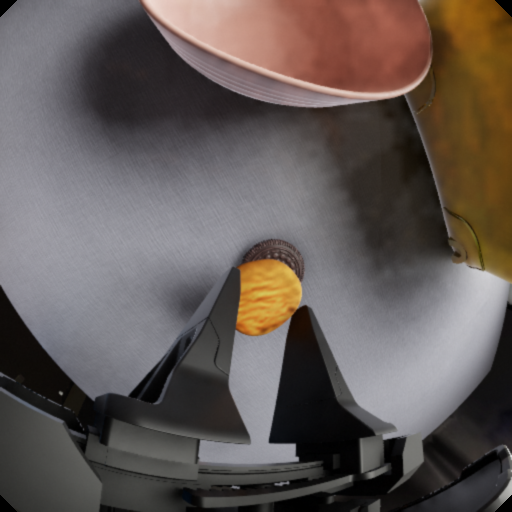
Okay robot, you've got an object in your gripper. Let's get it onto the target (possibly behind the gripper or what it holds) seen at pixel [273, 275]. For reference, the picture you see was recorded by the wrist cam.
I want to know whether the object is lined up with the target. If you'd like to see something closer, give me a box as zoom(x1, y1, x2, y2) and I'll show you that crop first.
zoom(180, 160, 380, 360)
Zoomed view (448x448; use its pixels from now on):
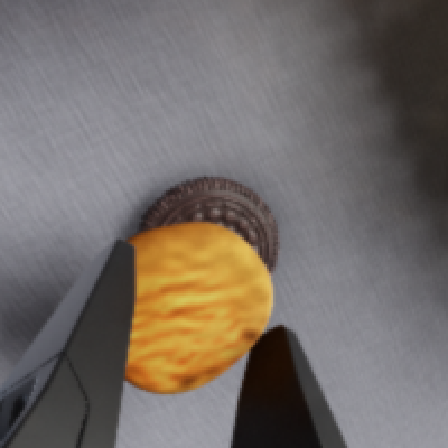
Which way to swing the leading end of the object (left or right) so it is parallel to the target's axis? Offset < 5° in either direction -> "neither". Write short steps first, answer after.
Leading end at (176, 306)
10 mm back along its center line: (189, 329)
If it were straight, that would be at (186, 325)
The difference has a component of 2.6 px right
At about 4.56 px/mm, that's 2.6 / 4.56 = 0.6 mm
Its back end leans asin(0.6 / 10) = 3° that way, so its leading end points left
Final answer: neither
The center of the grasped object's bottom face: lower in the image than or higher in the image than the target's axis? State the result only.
lower
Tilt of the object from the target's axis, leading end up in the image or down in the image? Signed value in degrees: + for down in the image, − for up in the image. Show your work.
Leading end at (176, 306)
10 mm back along its center line: (189, 329)
If it were straight, that would be at (186, 325)
The difference has a component of 5.1 px down in the image
At about 4.16 px/mm, that's 5.1 / 4.16 = 1.2 mm
Its back end leans asin(1.2 / 10) = 7° that way, so its leading end points up in the image
Final answer: -7
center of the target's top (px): (209, 257)
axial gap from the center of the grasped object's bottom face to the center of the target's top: 26.2 mm
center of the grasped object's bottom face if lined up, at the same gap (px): (240, 292)
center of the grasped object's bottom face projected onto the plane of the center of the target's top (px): (155, 268)
